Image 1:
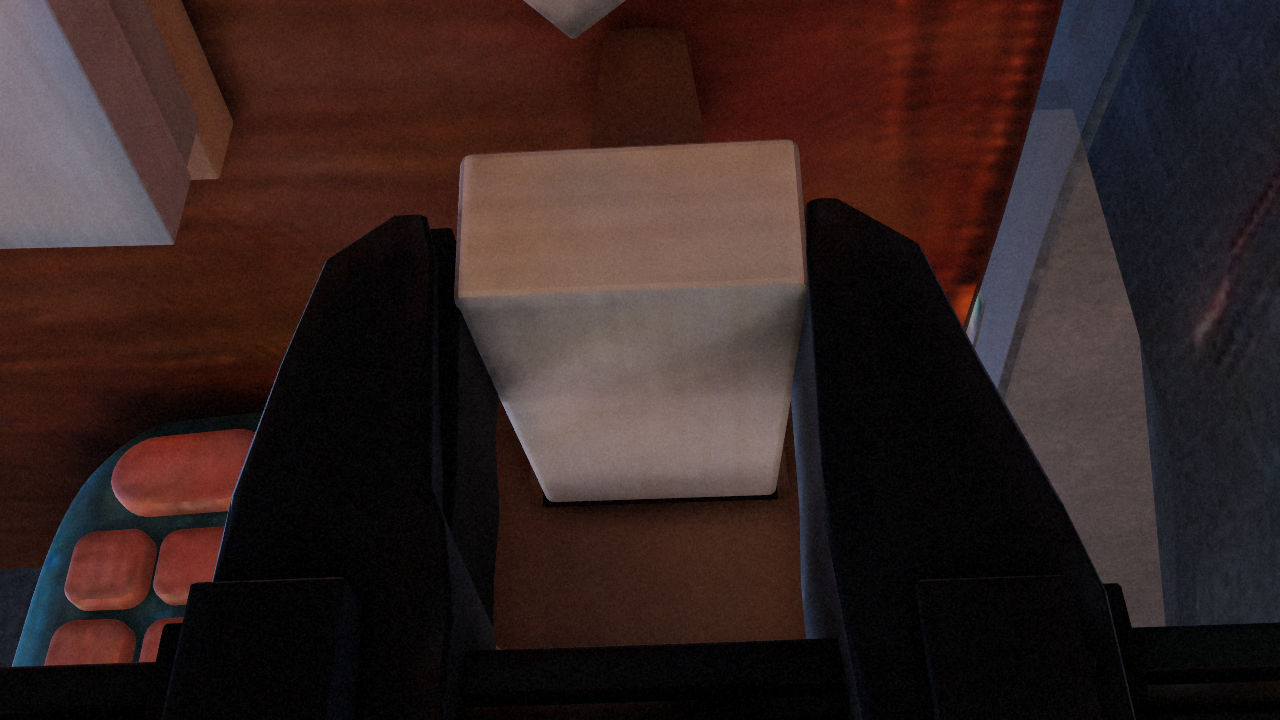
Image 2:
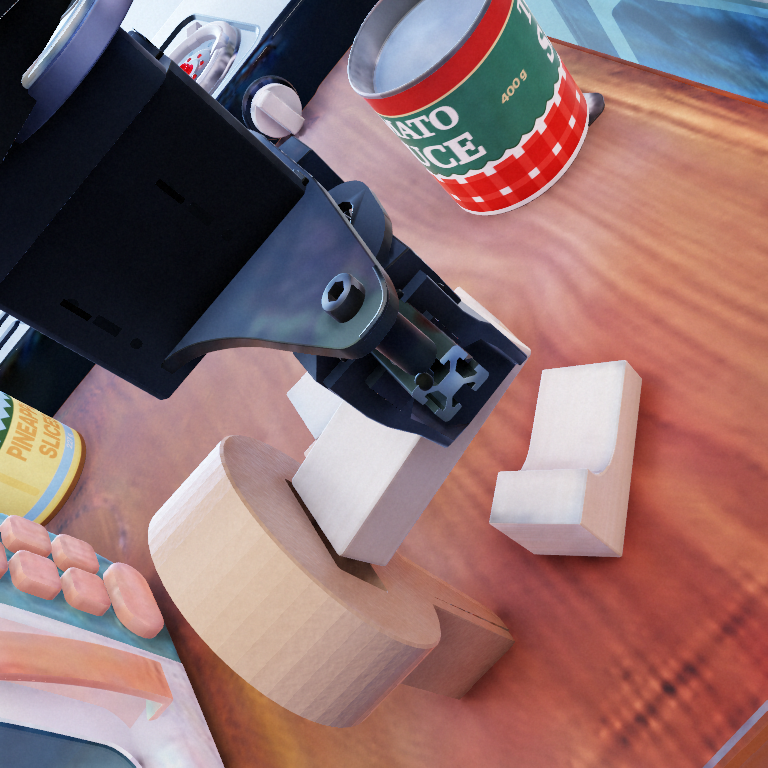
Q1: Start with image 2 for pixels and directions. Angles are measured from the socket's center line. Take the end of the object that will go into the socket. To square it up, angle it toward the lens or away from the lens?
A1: Toward the lens
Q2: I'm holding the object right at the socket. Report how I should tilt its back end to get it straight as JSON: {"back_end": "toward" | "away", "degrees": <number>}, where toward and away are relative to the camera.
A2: {"back_end": "away", "degrees": 7}
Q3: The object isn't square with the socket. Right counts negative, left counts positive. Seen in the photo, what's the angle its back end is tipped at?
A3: 9°
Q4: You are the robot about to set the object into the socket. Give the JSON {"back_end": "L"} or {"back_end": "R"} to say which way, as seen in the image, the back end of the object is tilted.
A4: {"back_end": "L"}
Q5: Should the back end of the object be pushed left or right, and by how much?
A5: Right, 9°
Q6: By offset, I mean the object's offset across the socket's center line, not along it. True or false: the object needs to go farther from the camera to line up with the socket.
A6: True
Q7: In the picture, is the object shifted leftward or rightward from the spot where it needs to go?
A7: It's shifted leftward.
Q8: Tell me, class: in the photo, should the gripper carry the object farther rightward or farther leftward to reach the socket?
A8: It should carry it farther rightward.
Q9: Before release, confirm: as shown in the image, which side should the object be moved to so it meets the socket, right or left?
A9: Right
